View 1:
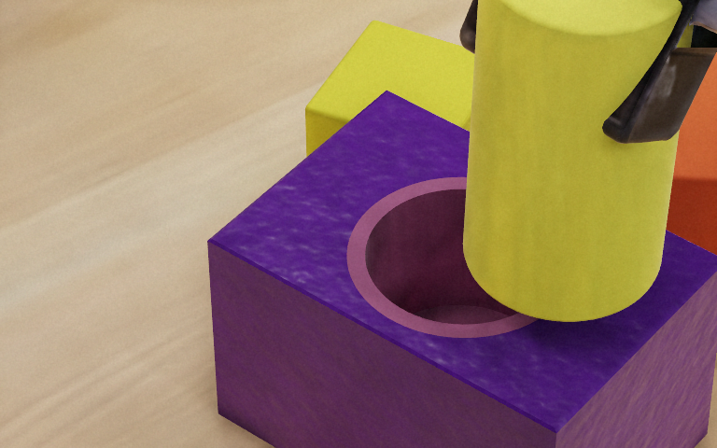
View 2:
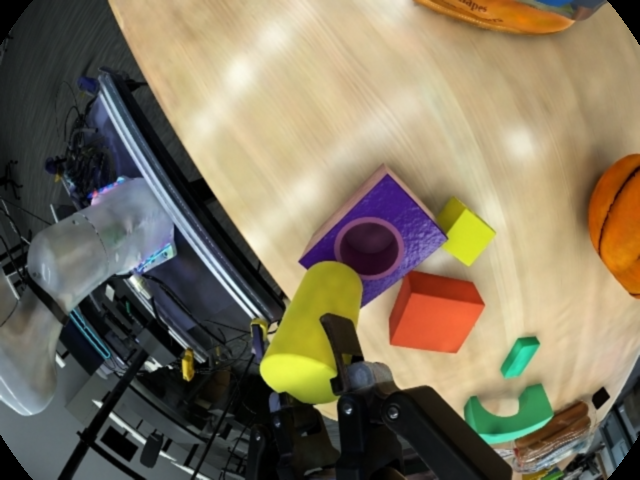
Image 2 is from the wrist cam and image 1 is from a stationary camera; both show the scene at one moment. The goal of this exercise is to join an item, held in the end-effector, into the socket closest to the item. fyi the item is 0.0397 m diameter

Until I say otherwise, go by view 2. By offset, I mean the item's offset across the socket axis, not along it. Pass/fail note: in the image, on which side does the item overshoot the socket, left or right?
Left

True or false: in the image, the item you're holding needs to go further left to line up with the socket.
False

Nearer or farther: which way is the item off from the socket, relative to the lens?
Farther

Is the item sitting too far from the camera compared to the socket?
Yes

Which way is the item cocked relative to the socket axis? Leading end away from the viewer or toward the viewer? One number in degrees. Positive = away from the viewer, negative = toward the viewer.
-1

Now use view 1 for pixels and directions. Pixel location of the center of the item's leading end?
(561, 251)

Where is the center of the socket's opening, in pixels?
(462, 255)

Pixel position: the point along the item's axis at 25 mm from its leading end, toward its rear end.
(570, 161)

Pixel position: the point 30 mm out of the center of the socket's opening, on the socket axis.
(465, 148)

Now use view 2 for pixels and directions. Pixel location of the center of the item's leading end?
(332, 286)

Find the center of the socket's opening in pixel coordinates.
(369, 250)

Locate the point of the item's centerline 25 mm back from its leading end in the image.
(325, 310)

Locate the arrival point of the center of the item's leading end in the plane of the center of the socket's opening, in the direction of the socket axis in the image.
(336, 269)

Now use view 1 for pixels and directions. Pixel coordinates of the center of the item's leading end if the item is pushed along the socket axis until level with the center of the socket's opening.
(557, 325)

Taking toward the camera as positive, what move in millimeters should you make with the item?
-19.7 mm
